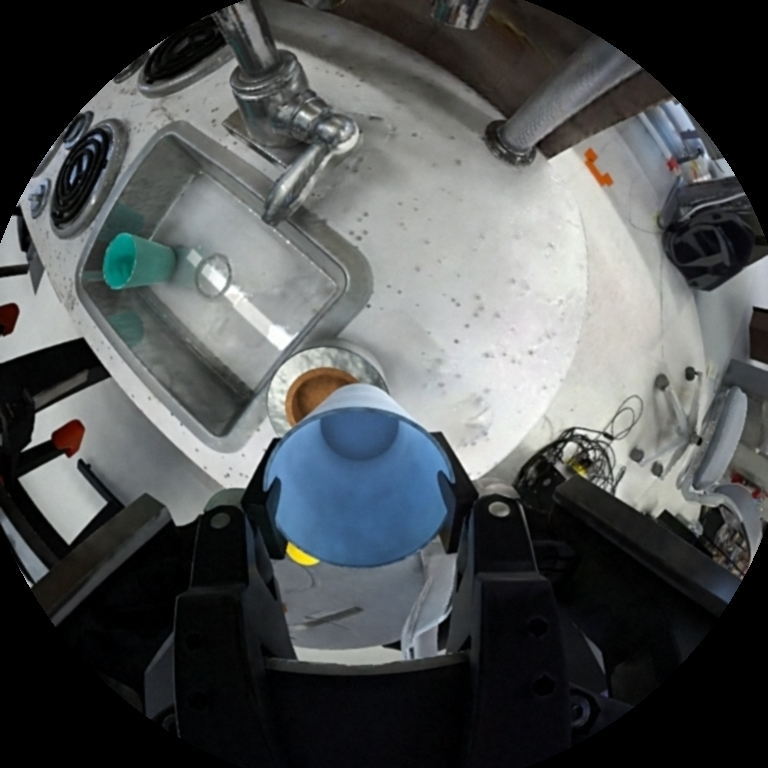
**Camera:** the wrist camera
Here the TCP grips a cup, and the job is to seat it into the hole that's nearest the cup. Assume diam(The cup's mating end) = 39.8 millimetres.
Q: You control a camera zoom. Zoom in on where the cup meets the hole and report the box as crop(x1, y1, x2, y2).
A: crop(150, 270, 450, 570)
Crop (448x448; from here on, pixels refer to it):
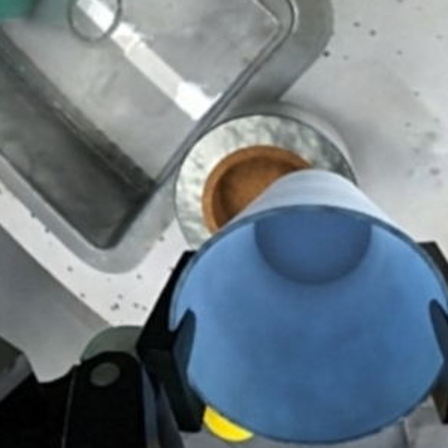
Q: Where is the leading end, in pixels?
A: (312, 228)
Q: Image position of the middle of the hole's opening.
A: (264, 208)
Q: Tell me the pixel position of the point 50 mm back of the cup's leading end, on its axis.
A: (312, 302)
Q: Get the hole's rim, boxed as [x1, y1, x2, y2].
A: [211, 155, 319, 257]
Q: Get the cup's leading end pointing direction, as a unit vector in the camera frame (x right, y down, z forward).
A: [-0.08, -0.16, 0.98]
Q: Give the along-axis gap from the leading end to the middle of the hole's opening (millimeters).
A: 25 mm
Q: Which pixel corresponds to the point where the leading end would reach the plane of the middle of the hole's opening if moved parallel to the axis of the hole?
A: (313, 200)
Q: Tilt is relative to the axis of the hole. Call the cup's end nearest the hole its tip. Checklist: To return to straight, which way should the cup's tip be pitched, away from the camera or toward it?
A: The tip should be pitched 8° toward the camera.
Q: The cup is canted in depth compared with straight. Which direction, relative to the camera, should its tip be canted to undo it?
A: Toward the camera
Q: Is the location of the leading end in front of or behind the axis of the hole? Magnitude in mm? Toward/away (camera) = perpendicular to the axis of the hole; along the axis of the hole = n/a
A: in front, 7 mm
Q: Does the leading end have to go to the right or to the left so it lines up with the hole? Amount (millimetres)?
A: left, 17 mm
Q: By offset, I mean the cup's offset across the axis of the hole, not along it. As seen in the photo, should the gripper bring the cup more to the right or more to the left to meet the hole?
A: It should bring it more to the left.
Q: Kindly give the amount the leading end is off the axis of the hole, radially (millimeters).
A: 19 mm
